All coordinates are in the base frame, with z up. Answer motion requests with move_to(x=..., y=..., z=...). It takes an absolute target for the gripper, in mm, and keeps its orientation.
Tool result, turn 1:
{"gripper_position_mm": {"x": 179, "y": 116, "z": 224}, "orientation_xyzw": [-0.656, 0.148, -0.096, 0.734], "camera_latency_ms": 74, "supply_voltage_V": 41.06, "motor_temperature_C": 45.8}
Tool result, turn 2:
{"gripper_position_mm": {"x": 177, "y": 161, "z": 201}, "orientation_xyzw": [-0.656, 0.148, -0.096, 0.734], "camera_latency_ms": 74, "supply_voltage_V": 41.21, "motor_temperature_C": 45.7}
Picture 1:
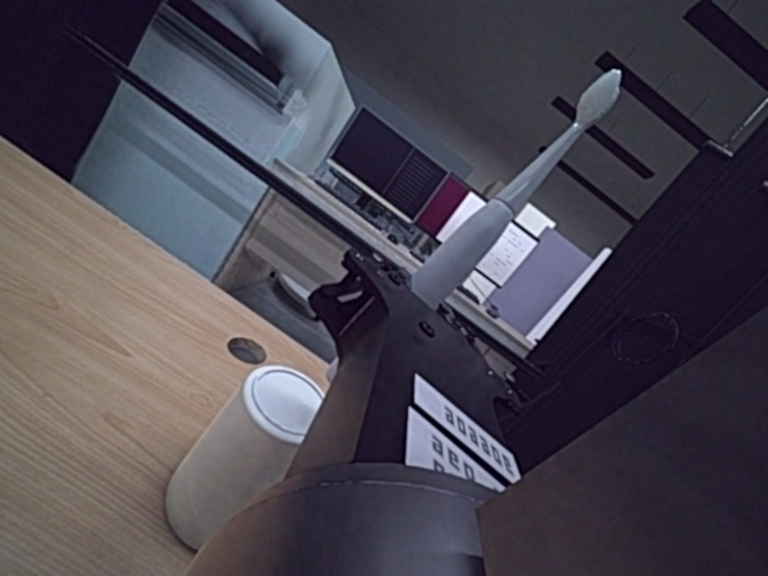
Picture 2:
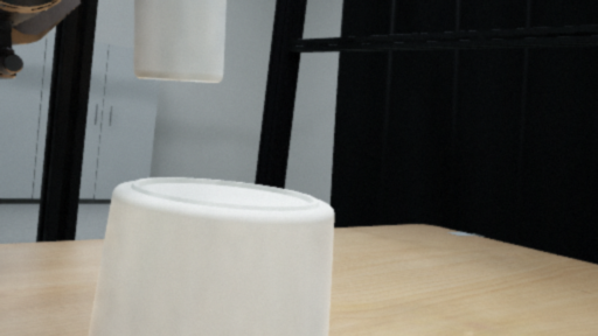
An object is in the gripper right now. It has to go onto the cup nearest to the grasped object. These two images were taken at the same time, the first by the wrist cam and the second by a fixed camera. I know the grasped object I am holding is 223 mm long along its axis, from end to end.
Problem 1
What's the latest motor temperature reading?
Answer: 45.7 C
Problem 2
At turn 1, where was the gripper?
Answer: {"x": 179, "y": 116, "z": 224}
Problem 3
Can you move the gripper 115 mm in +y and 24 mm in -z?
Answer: move_to(x=177, y=276, z=177)
